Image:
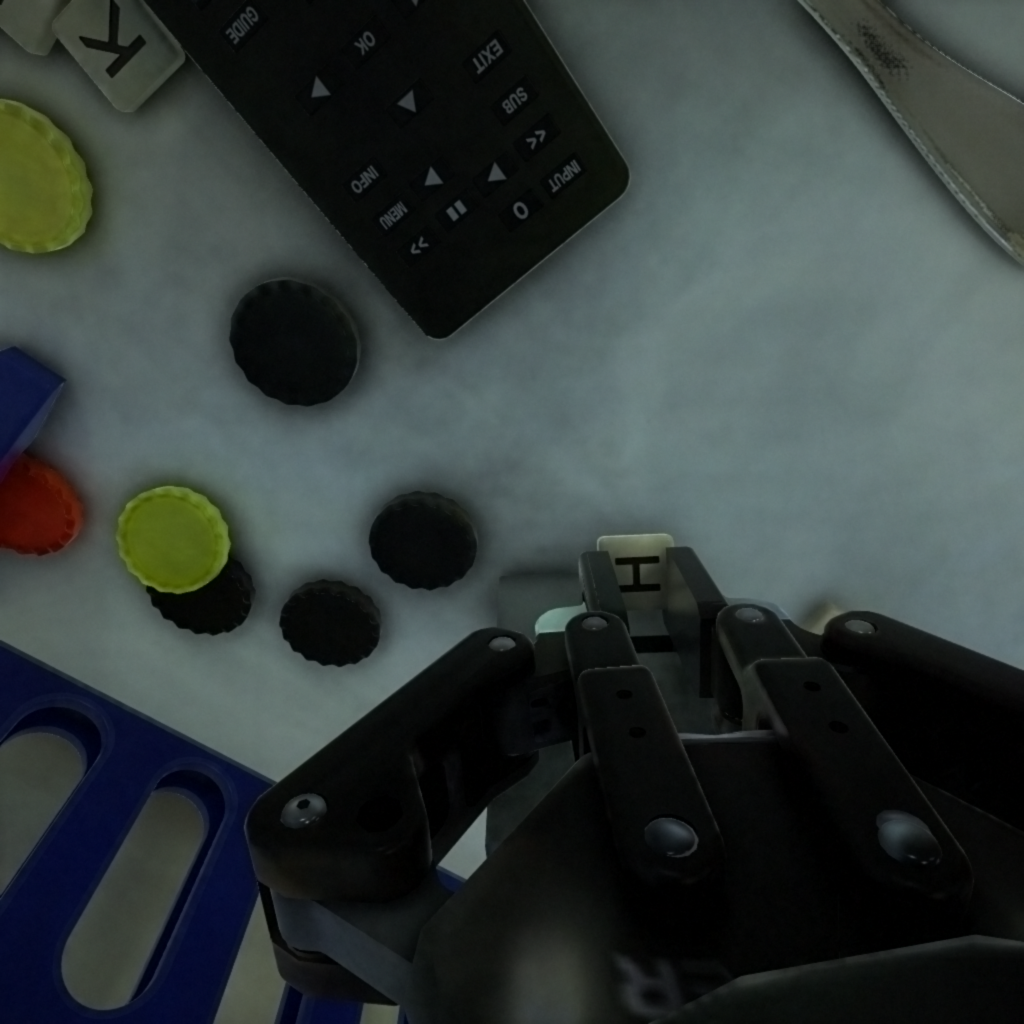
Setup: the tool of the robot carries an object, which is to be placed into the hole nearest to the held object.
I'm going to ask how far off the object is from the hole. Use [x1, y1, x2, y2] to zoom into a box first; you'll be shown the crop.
[530, 480, 730, 680]
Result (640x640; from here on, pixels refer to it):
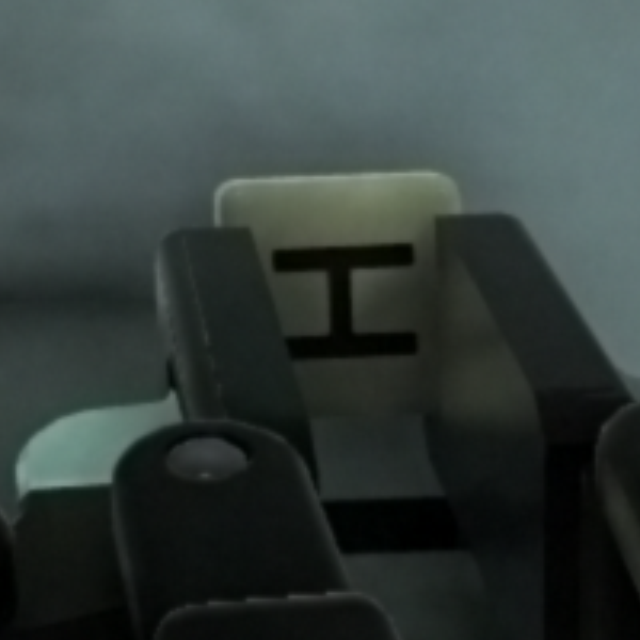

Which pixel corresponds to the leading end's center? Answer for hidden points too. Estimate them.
(343, 413)

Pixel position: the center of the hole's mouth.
(342, 527)

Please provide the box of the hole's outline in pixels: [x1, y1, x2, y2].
[214, 497, 475, 557]

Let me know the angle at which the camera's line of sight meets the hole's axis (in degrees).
50°

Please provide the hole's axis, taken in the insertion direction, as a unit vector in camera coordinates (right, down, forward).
[0.06, 0.87, 0.49]

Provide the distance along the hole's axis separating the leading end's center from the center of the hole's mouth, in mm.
12.0 mm

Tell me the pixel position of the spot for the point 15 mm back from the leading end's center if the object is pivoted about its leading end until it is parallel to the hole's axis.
(349, 259)

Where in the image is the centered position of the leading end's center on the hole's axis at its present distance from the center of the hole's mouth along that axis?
(347, 412)

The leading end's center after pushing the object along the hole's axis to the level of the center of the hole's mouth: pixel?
(338, 528)

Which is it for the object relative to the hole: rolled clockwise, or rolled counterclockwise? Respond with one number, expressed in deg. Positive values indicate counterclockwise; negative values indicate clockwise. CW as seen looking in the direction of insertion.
2

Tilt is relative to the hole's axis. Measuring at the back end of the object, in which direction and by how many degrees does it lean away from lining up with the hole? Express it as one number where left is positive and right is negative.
+4°

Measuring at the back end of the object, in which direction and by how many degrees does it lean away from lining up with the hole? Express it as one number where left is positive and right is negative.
+4°

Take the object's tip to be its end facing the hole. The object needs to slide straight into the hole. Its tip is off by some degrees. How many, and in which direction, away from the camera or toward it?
26 degrees, toward the camera.

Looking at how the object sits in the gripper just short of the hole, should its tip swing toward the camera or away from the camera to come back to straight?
Its tip should swing 26° away from the camera.
